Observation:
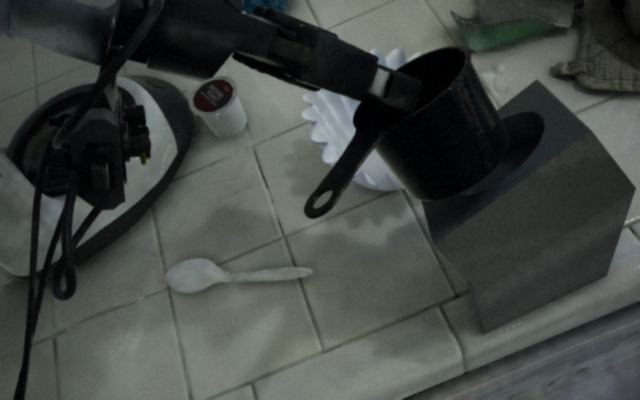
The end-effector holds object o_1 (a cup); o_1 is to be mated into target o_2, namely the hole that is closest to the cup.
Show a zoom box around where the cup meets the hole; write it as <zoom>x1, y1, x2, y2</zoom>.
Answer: <zoom>380, 50, 630, 300</zoom>
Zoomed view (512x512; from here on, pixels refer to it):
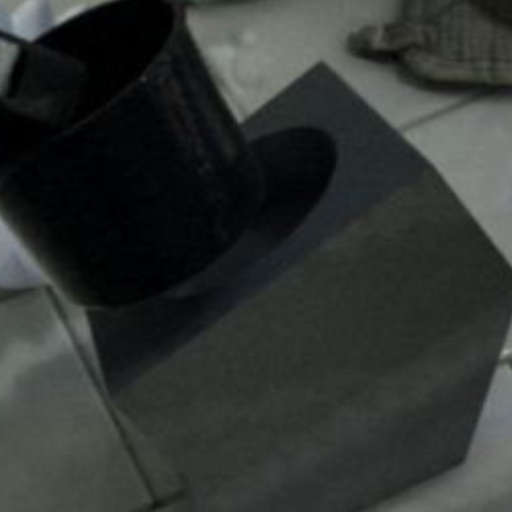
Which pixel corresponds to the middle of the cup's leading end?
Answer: [158, 233]
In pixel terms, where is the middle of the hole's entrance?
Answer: [231, 211]
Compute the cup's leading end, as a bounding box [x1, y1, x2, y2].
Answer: [59, 160, 265, 312]
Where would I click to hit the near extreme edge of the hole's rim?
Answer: [271, 251]
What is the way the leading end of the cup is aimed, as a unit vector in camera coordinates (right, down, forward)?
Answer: [0.56, 0.72, 0.42]
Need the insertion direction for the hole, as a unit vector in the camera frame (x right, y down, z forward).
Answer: [0.68, 0.66, 0.32]
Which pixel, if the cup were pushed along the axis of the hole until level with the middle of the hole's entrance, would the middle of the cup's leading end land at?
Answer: [193, 272]
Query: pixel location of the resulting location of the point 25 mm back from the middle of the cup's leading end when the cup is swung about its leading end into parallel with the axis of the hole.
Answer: [107, 176]
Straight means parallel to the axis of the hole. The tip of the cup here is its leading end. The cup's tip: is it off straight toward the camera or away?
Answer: Away, by 5°.
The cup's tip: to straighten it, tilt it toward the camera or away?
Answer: Toward, by 5°.
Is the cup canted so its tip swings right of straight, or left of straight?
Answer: Left
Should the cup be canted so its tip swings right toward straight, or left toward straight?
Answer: Right
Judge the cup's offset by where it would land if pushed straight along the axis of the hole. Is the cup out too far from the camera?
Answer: No
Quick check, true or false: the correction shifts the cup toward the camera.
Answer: False
